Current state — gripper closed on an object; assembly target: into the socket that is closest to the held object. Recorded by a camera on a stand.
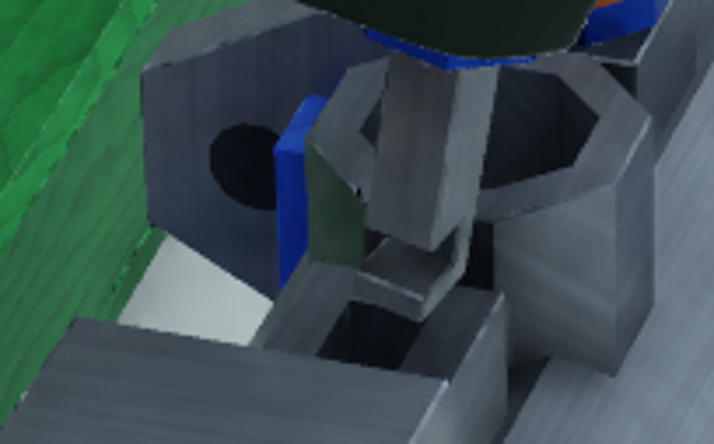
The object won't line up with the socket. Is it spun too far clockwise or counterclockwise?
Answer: It's spun 8° too far clockwise.
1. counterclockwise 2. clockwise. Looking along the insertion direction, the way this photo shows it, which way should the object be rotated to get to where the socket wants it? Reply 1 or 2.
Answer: 1
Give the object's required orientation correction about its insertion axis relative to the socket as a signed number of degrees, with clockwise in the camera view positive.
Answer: -8°
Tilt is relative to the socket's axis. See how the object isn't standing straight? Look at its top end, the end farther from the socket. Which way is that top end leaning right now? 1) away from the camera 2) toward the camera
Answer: 2
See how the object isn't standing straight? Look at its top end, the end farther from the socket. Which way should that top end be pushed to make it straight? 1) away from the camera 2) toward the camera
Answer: 1
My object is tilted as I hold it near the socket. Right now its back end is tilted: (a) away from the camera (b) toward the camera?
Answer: b
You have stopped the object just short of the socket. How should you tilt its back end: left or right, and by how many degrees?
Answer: Left, 8°
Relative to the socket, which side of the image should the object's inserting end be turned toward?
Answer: Right
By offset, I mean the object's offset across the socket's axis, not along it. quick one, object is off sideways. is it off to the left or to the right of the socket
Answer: to the right
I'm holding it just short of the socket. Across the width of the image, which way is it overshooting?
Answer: To the right.
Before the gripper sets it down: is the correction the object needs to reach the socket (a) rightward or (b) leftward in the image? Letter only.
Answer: b
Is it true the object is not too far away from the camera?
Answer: Yes
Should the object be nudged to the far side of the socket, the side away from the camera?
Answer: Yes
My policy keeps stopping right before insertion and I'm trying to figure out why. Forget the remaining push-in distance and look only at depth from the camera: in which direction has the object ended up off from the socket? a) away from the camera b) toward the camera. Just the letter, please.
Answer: b
